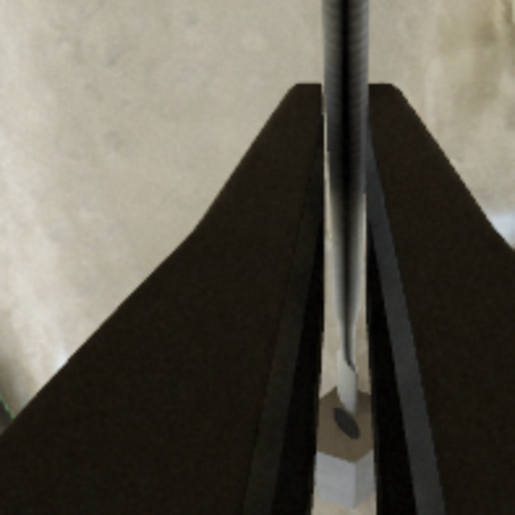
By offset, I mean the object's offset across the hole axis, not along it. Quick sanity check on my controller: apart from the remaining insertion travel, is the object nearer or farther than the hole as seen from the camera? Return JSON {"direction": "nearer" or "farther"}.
{"direction": "farther"}
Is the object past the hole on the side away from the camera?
Yes
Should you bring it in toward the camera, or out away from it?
In toward the camera
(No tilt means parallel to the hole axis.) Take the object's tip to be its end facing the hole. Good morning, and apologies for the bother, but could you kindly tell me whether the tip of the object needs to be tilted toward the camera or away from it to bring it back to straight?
Toward
